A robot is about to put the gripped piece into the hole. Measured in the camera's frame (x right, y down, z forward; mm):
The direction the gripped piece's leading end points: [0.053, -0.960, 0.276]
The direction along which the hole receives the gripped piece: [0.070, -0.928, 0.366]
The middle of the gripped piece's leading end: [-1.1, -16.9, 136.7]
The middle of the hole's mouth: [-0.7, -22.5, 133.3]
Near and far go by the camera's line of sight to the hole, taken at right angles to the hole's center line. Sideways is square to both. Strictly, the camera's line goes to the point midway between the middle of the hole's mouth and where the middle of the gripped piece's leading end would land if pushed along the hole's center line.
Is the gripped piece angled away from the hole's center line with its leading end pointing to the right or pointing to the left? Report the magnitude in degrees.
left, 1°
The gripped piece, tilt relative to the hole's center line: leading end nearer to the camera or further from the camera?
nearer
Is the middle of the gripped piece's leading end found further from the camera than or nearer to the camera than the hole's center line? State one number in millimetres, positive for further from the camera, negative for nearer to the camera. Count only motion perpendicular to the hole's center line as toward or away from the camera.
5.2
